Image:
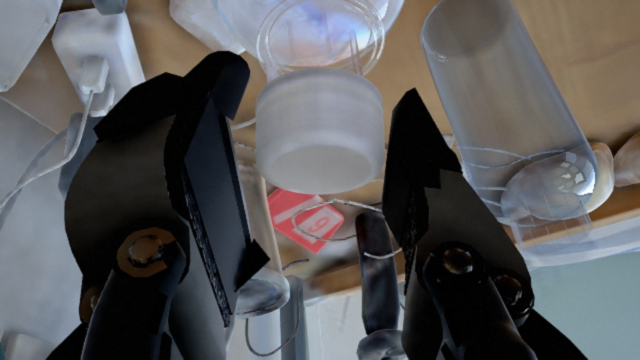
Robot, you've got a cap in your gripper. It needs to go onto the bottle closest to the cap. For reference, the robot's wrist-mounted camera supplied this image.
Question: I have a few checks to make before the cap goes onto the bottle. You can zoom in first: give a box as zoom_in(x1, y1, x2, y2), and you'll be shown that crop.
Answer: zoom_in(190, 10, 400, 220)
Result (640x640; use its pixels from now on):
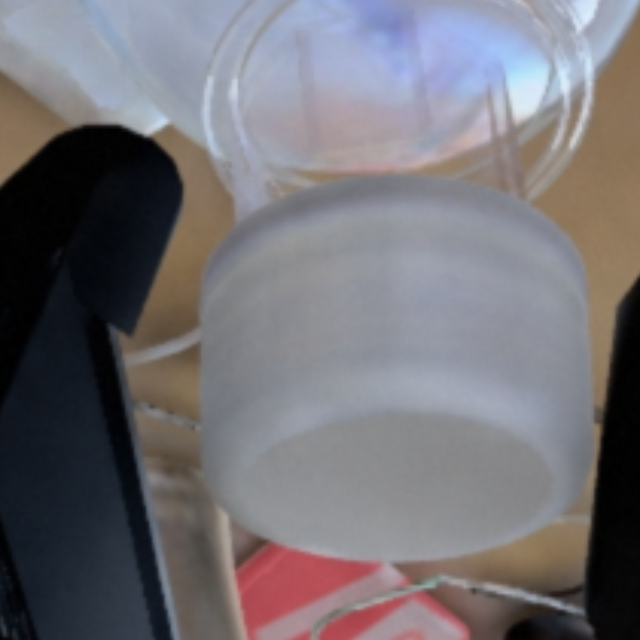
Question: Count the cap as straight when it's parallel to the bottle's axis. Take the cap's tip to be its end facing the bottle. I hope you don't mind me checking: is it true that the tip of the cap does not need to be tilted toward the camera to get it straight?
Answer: Yes
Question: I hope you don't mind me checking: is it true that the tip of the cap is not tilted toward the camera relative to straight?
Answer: No
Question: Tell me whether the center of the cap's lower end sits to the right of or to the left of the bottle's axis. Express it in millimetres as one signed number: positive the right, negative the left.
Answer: 0.1
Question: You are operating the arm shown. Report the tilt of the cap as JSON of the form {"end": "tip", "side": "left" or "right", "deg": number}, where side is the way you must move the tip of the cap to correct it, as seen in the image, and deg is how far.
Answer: {"end": "tip", "side": "left", "deg": 5}
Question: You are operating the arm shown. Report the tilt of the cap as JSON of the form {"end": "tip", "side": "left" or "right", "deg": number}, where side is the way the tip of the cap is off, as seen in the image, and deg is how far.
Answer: {"end": "tip", "side": "right", "deg": 5}
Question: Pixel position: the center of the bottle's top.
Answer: [385, 239]
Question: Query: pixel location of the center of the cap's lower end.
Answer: [393, 291]
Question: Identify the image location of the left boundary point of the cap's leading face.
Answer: [203, 301]
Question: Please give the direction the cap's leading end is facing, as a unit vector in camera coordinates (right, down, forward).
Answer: [-0.02, -0.90, 0.44]
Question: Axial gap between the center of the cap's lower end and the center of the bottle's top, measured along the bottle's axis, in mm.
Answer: 5.8 mm
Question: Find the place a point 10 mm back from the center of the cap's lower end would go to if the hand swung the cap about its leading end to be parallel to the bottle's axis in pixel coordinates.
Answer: [405, 388]
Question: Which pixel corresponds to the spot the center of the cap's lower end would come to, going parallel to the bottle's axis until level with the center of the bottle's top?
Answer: [386, 238]
